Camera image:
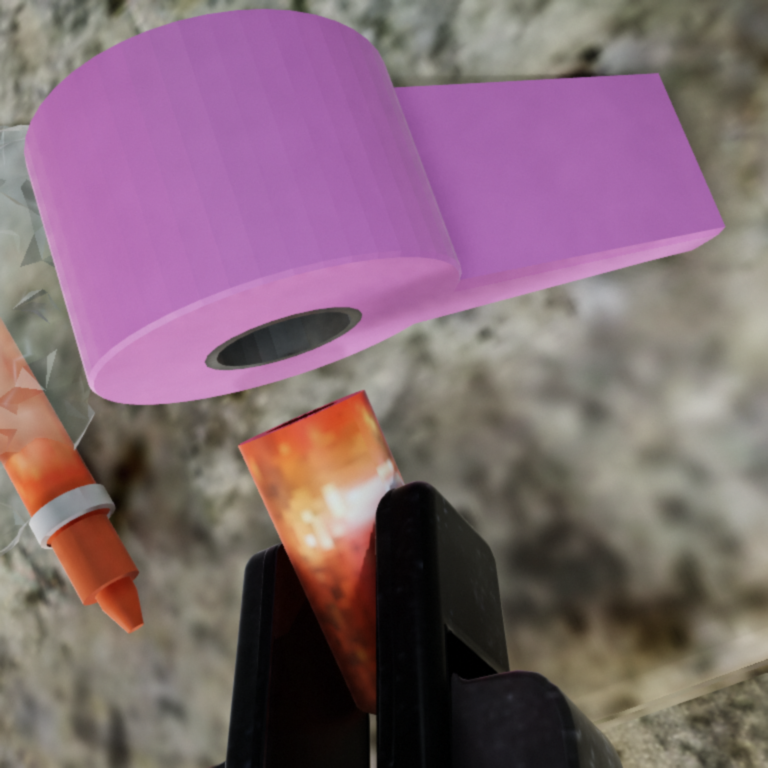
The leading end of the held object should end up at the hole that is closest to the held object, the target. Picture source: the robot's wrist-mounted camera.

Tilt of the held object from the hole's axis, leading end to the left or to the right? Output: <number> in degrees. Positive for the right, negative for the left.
-6

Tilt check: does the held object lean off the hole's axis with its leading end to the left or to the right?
Left

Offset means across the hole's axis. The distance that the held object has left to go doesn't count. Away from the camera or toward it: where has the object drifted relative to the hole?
Toward it

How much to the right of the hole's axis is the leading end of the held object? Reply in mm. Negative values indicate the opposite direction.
-1.1

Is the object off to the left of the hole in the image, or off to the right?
It's off to the left.

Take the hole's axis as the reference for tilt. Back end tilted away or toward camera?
away

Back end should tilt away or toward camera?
toward

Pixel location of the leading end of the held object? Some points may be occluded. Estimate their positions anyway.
(301, 417)

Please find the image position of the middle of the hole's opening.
(285, 340)

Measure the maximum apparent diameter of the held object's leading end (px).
139

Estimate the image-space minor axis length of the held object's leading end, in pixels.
5

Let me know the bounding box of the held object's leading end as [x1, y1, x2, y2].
[237, 389, 364, 445]

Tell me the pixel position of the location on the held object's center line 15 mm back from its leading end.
(345, 516)

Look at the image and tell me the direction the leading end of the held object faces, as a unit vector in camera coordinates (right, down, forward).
[-0.40, -0.92, -0.04]

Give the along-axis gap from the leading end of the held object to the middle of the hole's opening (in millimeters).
11.4

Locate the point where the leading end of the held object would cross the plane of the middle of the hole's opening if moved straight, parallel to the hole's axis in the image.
(276, 340)

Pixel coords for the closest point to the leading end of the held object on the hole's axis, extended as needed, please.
(310, 416)

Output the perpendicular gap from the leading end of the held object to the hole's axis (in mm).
1.9
